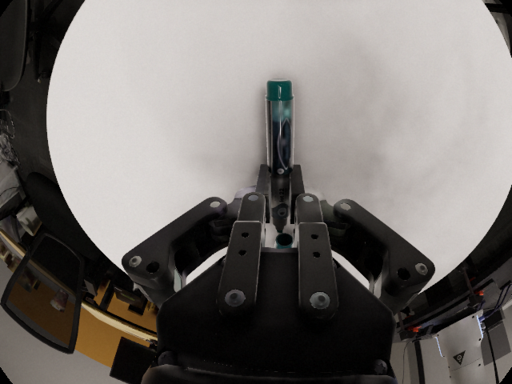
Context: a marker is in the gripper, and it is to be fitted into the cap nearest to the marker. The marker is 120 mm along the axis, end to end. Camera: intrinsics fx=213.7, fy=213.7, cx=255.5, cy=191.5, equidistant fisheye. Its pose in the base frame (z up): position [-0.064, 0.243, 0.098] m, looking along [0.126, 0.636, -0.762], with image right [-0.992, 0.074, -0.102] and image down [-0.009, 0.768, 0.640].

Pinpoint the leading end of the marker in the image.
(280, 232)
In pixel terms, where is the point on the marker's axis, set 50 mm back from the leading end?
(281, 184)
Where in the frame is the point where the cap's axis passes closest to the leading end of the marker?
(285, 230)
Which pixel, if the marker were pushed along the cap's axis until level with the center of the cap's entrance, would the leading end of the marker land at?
(280, 241)
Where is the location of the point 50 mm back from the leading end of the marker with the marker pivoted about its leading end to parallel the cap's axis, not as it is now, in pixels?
(282, 183)
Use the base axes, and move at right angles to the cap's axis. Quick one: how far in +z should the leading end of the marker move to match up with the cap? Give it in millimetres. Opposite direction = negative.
-1.9
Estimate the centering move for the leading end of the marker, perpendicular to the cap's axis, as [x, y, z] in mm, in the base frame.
[-4.0, 0.1, -1.9]
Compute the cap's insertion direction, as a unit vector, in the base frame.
[0.02, 1.00, 0.02]
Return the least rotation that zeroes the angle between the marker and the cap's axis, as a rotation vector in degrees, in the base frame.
[1, 0, -1]
